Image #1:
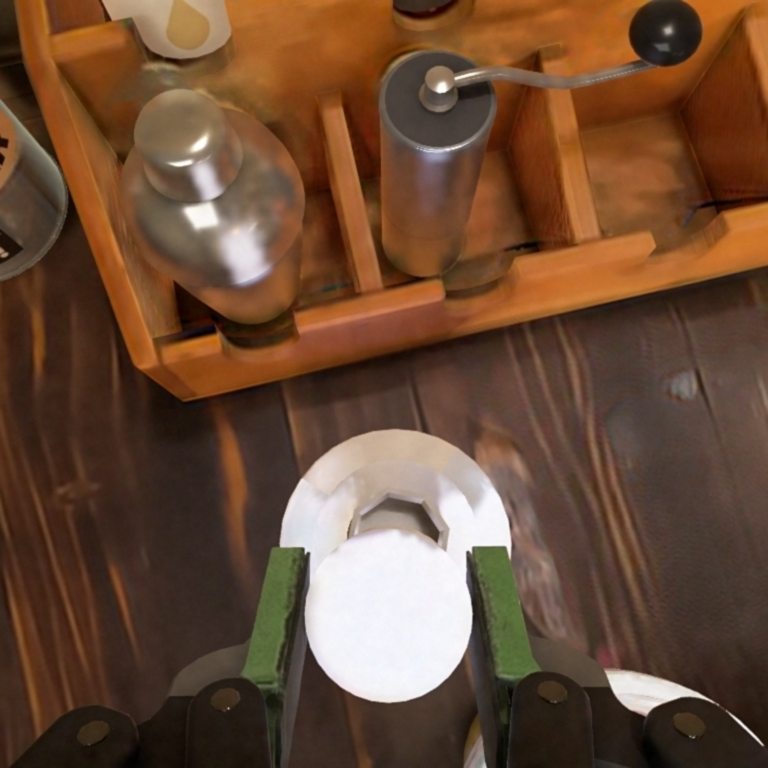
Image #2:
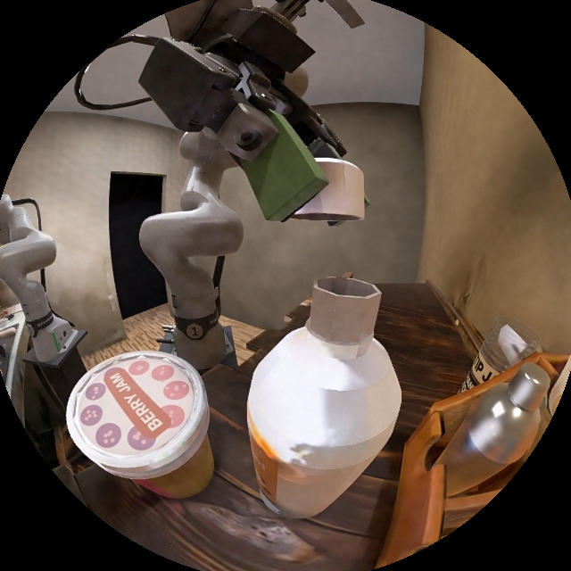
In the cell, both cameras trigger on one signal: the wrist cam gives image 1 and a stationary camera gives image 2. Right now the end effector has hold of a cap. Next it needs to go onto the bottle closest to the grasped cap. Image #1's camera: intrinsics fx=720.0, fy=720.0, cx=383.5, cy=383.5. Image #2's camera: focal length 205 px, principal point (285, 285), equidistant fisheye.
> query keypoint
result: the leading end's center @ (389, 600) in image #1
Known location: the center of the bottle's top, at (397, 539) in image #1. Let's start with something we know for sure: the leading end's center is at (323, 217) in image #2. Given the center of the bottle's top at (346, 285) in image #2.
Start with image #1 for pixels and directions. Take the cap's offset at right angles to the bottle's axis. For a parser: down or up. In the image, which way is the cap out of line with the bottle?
down

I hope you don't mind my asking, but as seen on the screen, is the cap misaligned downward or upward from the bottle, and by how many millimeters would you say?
Downward, 14 mm

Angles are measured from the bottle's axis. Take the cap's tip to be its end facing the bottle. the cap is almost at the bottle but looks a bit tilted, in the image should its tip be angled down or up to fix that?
its tip should be angled down.

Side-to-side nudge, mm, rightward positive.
2 mm

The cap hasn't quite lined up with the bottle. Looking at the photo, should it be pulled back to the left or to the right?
It should be pulled back to the right.
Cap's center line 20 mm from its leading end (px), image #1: (388, 615)
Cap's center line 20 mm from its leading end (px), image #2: (323, 171)
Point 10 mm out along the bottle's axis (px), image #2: (349, 260)
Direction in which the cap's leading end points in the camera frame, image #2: [0.00, 0.97, 0.23]
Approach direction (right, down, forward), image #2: [-0.05, 0.95, 0.30]
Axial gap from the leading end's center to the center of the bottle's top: 25 mm
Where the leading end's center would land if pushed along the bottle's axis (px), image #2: (319, 277)
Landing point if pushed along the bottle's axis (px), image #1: (389, 594)
